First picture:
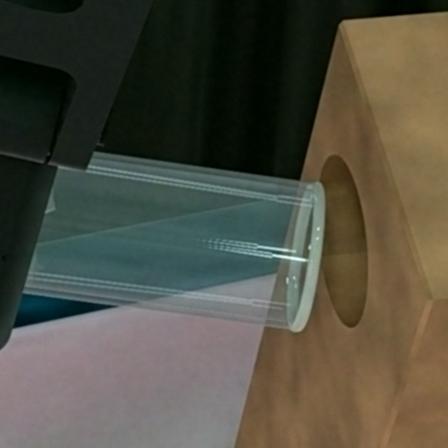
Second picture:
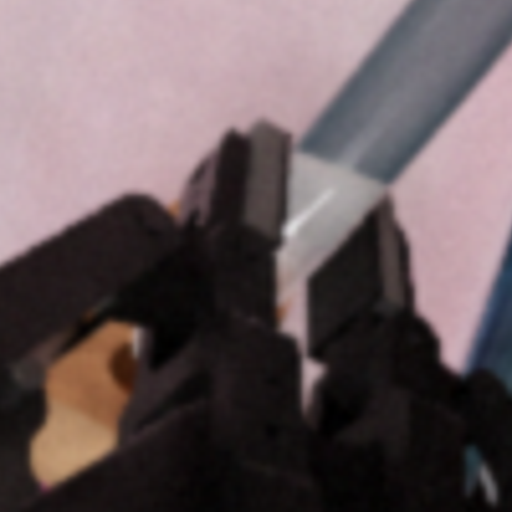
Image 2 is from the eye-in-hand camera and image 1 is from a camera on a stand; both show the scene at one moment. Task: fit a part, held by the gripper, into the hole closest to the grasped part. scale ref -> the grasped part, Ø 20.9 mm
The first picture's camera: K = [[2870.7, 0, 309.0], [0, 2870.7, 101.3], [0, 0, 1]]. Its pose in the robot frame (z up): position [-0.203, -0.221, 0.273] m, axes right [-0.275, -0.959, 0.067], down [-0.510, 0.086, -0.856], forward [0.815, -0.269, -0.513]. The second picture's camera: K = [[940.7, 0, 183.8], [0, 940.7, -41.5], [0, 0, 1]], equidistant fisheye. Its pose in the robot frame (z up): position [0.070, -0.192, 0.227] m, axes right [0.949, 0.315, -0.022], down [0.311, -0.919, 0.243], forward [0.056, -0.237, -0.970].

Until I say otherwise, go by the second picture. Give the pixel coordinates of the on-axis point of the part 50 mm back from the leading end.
(299, 214)
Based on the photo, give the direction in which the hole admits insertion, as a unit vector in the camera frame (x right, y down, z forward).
[-0.32, 0.92, 0.24]
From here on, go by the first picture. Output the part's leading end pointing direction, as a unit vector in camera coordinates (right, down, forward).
[0.98, 0.14, 0.12]
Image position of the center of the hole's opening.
(341, 240)
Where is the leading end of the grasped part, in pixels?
(311, 257)
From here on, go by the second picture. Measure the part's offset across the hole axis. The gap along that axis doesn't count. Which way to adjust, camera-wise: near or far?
Near.
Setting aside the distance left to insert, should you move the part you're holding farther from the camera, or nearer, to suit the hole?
Nearer
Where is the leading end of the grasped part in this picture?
(170, 356)
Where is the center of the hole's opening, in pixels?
(158, 375)
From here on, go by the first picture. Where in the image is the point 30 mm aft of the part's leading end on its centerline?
(94, 227)
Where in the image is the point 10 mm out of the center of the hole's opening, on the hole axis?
(271, 248)
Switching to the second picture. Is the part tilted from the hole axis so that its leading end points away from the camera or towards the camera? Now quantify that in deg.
away, 4°
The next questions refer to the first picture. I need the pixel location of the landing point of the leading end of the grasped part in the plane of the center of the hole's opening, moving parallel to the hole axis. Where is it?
(337, 254)
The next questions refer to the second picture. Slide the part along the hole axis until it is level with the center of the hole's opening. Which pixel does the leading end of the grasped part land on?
(165, 368)
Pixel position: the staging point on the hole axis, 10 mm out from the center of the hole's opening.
(172, 343)
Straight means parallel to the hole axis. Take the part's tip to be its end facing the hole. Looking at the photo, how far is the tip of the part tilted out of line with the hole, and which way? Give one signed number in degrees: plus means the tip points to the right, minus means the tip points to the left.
-15°
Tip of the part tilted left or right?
Left
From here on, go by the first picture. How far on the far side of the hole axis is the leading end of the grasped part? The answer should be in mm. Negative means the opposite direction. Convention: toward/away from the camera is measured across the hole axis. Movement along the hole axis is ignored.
+3
